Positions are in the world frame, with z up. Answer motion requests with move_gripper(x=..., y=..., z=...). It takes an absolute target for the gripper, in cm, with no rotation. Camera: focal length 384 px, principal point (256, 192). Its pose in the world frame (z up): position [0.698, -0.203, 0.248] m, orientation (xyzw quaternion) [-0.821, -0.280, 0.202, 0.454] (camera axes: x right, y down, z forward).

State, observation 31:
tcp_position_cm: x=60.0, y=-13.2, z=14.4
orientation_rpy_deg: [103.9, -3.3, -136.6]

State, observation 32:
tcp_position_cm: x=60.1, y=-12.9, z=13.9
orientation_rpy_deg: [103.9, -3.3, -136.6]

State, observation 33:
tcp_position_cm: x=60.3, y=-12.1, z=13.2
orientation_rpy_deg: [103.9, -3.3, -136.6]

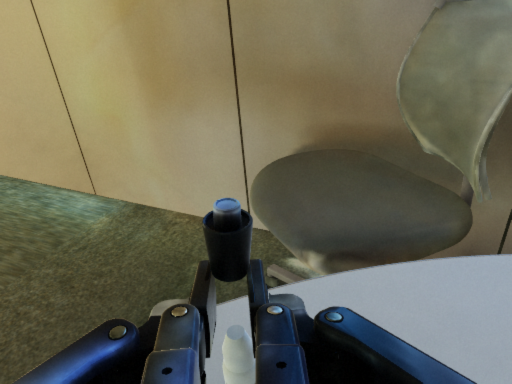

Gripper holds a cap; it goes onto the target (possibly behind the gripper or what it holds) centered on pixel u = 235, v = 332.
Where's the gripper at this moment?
x=60.3, y=-12.1, z=13.2

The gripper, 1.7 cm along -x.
move_gripper(x=58.6, y=-12.1, z=13.2)

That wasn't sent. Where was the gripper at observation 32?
x=60.1, y=-12.9, z=13.9
